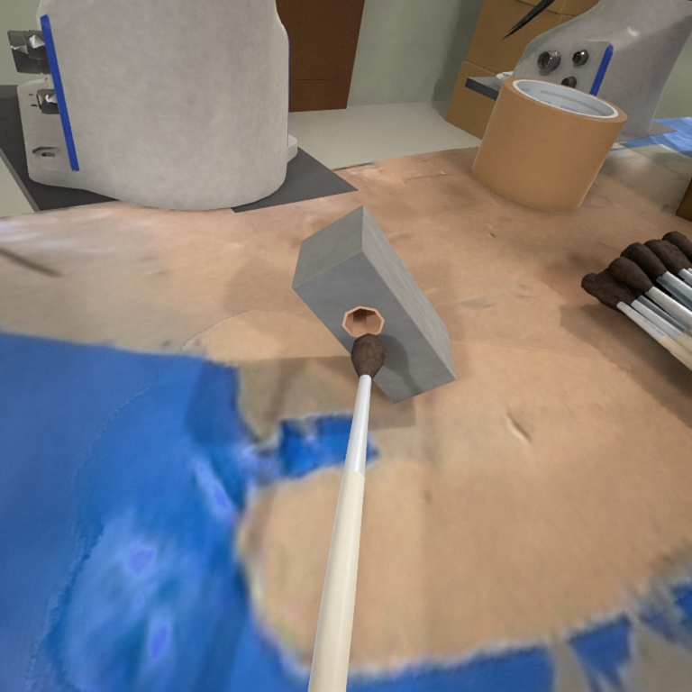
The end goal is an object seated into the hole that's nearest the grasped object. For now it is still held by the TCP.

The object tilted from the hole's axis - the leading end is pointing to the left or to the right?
Right

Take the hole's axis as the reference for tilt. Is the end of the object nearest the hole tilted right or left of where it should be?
right

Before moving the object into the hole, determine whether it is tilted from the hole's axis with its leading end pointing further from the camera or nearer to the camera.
Further

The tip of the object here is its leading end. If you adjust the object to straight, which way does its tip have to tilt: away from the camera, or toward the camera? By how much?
Toward the camera, 2.7 degrees

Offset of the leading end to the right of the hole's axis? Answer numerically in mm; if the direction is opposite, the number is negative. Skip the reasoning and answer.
2.6

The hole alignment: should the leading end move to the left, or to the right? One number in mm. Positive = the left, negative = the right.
2.6

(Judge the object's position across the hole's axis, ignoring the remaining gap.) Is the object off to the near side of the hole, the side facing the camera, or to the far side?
far

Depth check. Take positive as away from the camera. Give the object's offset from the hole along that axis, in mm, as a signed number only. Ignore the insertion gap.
+1.8
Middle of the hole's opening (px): [363, 322]
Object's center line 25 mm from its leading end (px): [364, 389]
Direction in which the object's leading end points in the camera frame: [0.12, -0.63, 0.76]
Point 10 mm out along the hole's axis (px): [362, 341]
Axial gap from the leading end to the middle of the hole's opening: 7.6 mm
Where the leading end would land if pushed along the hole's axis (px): [370, 326]
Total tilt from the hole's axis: 5.0°
